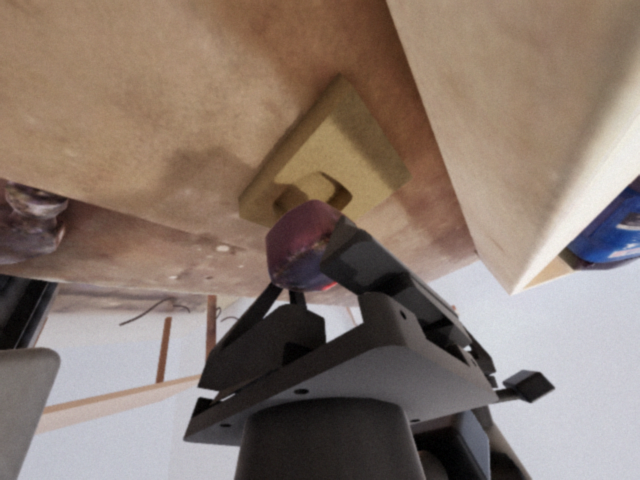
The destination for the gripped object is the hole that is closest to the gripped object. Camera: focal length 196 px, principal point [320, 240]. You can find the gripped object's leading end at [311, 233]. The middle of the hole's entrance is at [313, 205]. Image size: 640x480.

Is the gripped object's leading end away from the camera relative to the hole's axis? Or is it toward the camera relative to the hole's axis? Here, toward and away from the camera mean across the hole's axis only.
Toward
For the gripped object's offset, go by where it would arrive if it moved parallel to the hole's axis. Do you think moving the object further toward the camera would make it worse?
Yes
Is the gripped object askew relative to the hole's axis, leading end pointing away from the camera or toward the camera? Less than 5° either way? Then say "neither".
Away
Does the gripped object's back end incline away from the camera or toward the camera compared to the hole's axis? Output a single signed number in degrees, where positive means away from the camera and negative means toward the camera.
-6.9
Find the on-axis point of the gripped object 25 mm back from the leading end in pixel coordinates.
[319, 258]
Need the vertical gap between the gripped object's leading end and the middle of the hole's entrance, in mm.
31 mm
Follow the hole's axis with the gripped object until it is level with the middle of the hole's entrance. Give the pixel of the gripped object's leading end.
[303, 206]
